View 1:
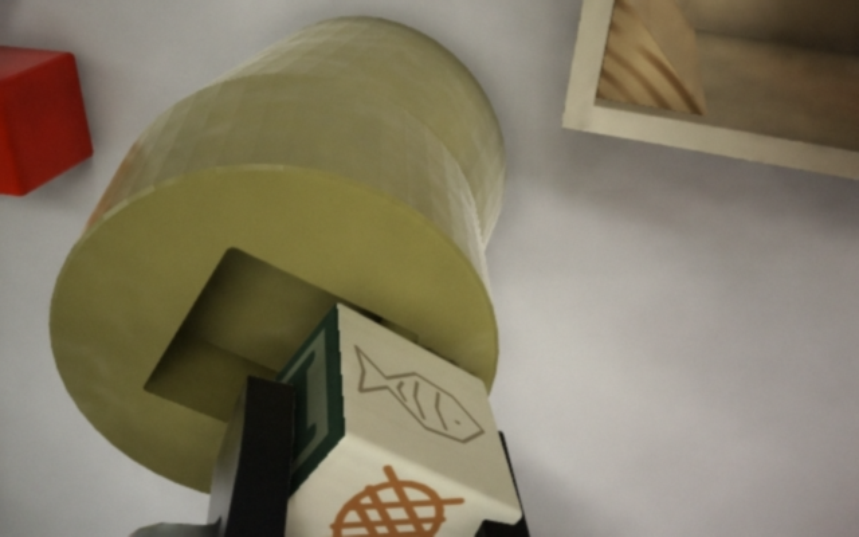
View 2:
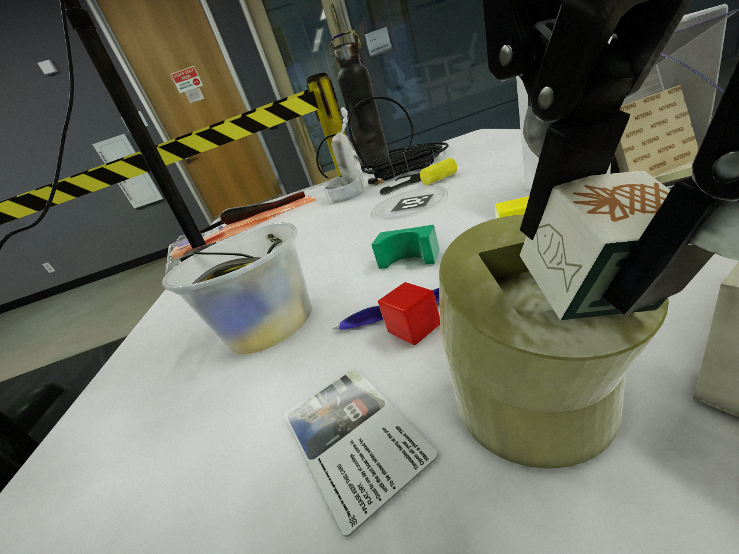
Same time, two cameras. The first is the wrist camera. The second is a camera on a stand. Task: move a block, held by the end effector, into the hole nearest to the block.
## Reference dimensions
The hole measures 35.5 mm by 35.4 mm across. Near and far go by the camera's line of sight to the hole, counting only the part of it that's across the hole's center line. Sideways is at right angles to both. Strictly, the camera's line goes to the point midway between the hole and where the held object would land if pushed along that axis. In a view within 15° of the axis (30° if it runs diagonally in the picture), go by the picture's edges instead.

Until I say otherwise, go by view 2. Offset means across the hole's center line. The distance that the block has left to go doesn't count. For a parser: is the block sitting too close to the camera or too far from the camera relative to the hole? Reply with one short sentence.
It is too close to the camera.
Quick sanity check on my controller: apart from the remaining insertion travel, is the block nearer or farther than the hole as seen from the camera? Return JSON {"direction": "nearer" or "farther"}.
{"direction": "nearer"}
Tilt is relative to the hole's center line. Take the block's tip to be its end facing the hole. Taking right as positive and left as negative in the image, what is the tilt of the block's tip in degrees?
-5°
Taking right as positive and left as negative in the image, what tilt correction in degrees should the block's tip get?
5°
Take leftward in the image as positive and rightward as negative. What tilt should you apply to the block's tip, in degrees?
-5°
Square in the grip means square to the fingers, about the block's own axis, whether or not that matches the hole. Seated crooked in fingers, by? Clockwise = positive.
+15°
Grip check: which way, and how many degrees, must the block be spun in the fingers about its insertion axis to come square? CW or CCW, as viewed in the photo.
CCW 15°
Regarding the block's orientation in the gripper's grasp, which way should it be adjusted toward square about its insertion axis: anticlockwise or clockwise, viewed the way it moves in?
Anticlockwise
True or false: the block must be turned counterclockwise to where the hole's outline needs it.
True
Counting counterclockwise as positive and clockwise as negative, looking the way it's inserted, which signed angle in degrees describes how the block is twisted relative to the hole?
-5°
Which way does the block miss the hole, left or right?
right
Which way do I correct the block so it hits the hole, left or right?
left
